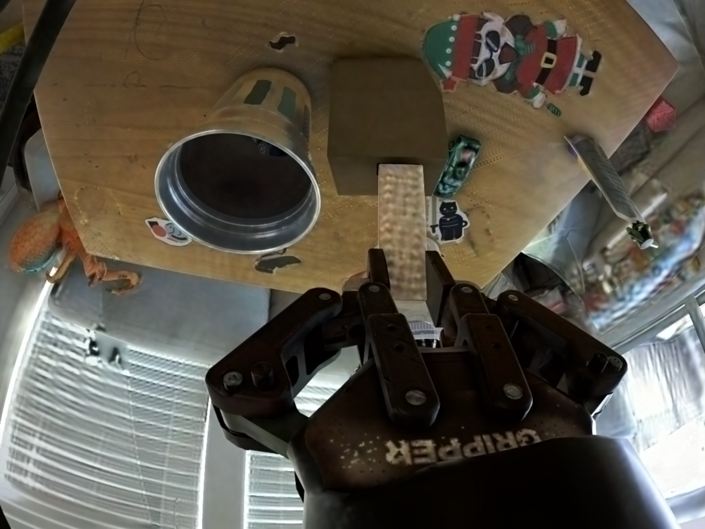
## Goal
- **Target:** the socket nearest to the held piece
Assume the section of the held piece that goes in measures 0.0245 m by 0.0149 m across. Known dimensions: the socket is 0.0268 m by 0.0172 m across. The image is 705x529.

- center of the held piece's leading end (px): (399, 170)
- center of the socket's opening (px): (399, 169)
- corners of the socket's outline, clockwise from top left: (376, 162), (423, 163), (419, 176), (376, 175)
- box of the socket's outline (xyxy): [376, 162, 423, 176]
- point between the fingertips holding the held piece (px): (401, 266)
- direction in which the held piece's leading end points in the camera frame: [0.03, -0.97, 0.23]
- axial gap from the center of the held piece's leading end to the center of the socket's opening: 3.5 mm
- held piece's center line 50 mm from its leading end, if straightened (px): (401, 256)
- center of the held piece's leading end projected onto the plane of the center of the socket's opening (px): (399, 164)

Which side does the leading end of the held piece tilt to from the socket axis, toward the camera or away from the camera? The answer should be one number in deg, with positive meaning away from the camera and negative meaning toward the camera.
4

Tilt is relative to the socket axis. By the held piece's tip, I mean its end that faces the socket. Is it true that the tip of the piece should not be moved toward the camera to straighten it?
No

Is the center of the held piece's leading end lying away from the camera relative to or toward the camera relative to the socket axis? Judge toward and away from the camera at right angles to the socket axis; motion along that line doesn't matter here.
toward

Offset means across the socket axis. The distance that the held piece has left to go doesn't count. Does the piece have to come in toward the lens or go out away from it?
out

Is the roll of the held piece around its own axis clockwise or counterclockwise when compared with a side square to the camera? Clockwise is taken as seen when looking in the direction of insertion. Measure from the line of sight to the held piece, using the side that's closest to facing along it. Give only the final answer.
clockwise
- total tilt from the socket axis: 4 degrees
